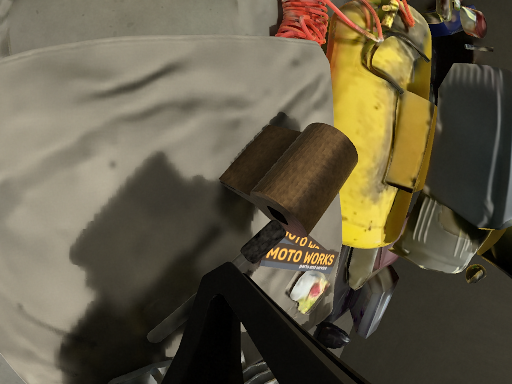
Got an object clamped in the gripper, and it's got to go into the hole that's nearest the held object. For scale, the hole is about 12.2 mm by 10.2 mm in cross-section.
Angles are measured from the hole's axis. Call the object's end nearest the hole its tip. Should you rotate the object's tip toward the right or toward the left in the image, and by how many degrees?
Toward the left, 8.3°
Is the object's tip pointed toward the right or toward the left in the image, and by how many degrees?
Toward the right, 8.3°
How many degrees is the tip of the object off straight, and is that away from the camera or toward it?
8.3°, toward the camera
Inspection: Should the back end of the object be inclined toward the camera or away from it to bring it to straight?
The back end should be inclined 8.3° toward the camera.
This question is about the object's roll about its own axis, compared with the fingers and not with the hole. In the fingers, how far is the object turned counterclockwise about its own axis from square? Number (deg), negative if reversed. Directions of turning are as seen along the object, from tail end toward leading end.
-18.3
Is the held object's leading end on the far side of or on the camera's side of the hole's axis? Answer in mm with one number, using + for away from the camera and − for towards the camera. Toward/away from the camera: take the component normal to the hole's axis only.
-10
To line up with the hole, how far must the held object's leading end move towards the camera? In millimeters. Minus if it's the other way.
-10
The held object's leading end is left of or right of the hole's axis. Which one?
right
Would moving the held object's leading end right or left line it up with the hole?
left
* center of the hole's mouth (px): (277, 215)
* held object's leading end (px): (281, 225)
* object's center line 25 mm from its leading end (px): (237, 266)
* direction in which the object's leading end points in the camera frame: [0.73, -0.67, 0.11]
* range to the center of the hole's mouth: 11.5 cm
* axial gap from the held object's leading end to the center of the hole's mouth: 5 mm
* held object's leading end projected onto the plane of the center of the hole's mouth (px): (288, 216)
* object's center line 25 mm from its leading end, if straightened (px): (243, 273)
